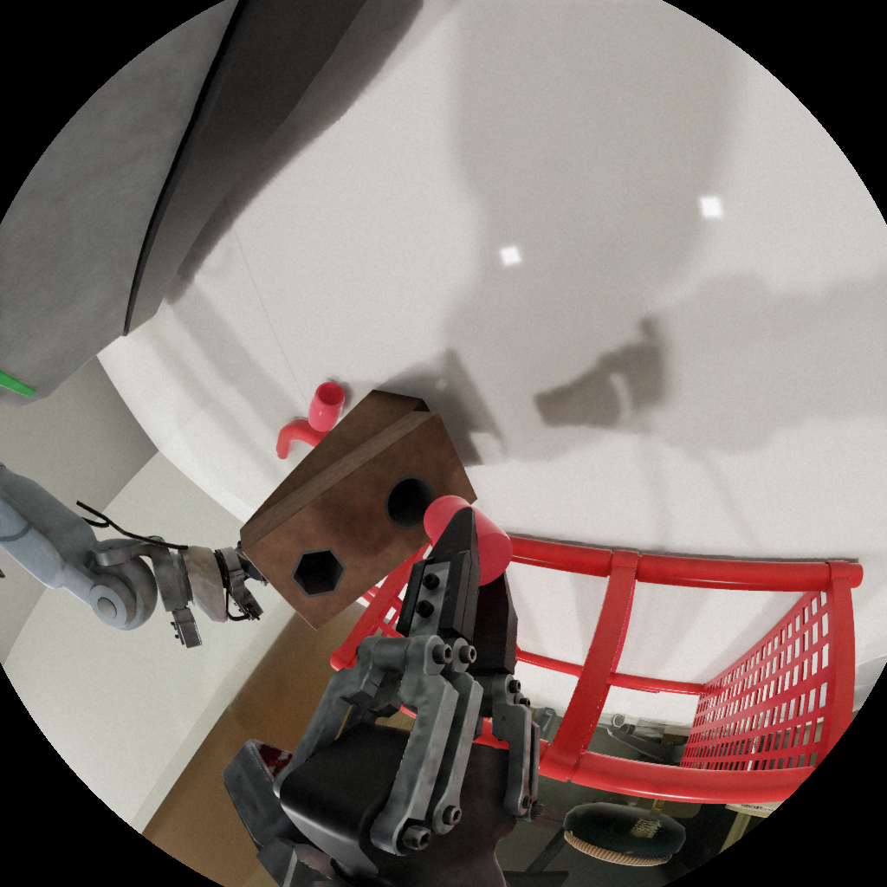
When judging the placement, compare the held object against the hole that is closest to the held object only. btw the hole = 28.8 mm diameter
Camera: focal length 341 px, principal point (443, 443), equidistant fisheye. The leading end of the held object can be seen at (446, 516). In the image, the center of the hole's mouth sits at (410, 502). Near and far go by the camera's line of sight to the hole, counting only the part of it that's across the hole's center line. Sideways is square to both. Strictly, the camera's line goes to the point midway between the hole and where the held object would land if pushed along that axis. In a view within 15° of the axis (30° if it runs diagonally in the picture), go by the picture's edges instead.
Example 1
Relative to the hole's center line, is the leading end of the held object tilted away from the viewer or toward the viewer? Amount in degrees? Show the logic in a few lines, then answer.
Leading end at (446, 516)
30 mm back along its center line: (473, 547)
If it were straight, that would be at (486, 535)
The difference has a component of 4.4 px toward the viewer
At about 1.61 px/mm, that's 4.4 / 1.61 = 2.7 mm
Its tail end leans asin(2.7 / 30) = 5° that way, so its leading end points away from the viewer
Answer: Away, 5 degrees
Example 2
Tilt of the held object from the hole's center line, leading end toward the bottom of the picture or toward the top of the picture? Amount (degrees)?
Up, 14 degrees
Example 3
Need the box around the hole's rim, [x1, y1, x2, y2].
[387, 478, 431, 526]
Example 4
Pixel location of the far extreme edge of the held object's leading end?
(462, 525)
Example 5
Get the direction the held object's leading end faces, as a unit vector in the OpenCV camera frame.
[-0.38, -0.26, 0.88]
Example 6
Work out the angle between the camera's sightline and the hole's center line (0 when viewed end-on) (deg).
33 degrees
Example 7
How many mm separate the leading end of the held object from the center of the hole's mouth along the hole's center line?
34.2 mm
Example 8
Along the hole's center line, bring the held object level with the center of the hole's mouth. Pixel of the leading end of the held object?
(411, 500)
